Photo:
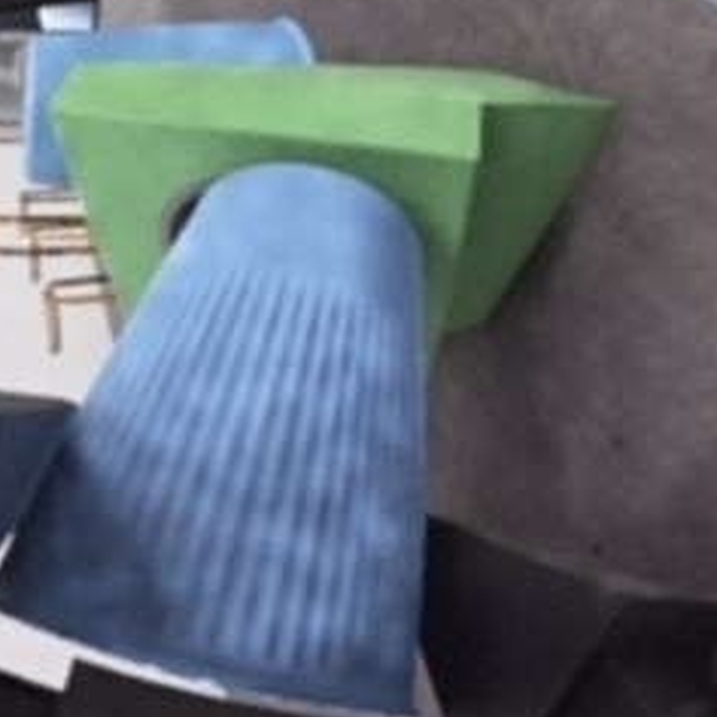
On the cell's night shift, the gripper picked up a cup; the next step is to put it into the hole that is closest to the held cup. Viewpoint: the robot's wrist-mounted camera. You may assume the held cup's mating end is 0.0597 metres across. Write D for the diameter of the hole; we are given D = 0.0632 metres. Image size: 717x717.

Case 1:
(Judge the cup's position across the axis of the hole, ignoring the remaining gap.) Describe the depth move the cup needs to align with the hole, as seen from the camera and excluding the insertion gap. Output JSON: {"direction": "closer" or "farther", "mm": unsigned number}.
{"direction": "farther", "mm": 22.4}

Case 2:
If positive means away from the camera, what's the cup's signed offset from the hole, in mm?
-22.4 mm

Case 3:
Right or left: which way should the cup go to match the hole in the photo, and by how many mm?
Left, 6.9 mm

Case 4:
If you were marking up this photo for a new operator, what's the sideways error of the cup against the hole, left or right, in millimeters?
Right, 6.9 mm
